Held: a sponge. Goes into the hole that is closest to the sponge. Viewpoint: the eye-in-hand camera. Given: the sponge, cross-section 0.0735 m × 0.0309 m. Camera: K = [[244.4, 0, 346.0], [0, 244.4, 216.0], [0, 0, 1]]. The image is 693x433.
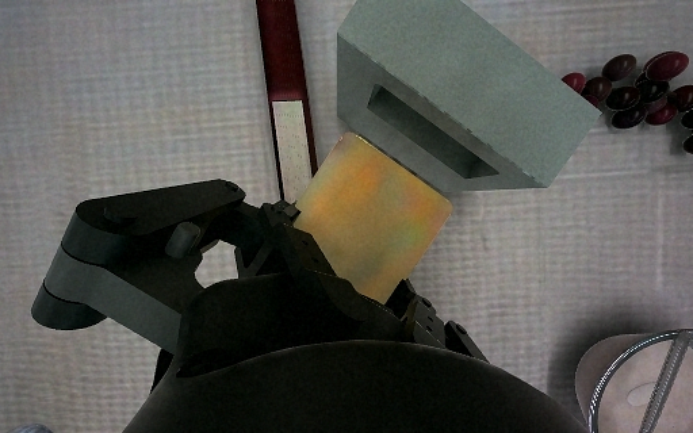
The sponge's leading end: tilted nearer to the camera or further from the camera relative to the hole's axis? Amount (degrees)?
further, 1°
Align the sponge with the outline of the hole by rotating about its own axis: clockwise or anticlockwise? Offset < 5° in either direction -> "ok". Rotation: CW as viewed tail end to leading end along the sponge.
ok
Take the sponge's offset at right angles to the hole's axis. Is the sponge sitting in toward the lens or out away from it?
out
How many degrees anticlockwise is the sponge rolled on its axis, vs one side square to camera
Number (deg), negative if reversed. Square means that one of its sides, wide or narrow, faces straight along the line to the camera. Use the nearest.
-10
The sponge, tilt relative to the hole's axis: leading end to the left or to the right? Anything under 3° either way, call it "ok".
ok
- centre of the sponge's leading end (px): [396, 170]
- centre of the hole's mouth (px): [427, 137]
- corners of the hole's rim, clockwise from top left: [375, 81], [501, 174], [465, 179], [366, 108]
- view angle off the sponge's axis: 77°
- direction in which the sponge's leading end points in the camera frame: [0.56, -0.83, -0.03]
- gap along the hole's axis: 23.3 mm
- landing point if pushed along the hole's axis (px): [419, 136]
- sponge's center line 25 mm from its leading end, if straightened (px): [372, 205]
